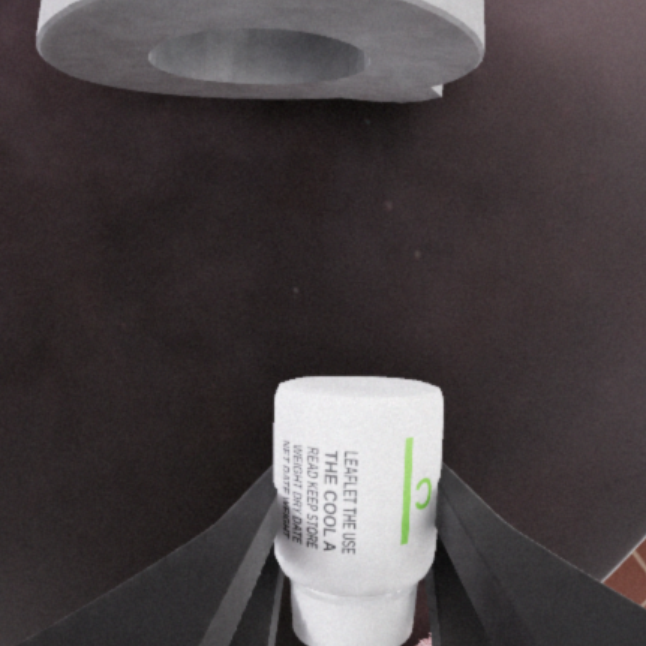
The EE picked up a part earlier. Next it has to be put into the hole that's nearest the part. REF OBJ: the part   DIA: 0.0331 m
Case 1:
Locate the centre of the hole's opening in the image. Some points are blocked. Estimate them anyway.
(259,61)
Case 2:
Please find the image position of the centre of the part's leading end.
(359,382)
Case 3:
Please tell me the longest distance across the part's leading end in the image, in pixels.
163 px
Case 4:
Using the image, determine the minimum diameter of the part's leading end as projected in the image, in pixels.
18 px
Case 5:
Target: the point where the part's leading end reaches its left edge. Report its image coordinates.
(277,380)
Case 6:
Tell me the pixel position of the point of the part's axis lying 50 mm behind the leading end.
(353,606)
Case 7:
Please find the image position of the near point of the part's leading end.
(369,393)
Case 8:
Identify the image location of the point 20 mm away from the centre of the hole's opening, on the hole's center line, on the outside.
(255,173)
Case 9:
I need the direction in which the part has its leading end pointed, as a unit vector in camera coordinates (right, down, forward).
[0.03, -0.99, 0.10]
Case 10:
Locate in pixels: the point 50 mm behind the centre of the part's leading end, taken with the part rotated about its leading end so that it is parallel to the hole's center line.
(353,572)
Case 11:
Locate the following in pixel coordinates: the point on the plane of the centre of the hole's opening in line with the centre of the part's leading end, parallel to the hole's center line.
(369,69)
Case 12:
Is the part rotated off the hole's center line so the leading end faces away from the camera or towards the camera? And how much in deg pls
away, 15 degrees
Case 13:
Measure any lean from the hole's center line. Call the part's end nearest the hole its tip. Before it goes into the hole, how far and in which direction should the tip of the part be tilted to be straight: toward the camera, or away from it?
15° toward the camera
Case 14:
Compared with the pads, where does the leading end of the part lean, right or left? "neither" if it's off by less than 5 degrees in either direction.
neither
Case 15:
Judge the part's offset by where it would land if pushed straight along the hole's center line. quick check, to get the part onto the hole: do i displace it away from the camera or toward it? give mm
toward the camera, 3.9 mm
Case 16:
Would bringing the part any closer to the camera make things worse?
No
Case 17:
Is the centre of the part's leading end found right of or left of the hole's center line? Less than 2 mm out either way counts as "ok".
right
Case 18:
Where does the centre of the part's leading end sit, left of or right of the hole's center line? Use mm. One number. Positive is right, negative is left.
19.8
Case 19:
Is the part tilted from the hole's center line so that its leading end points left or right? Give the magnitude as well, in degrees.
right, 1 degree
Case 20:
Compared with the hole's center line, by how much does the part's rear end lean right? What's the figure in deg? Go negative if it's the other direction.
-1
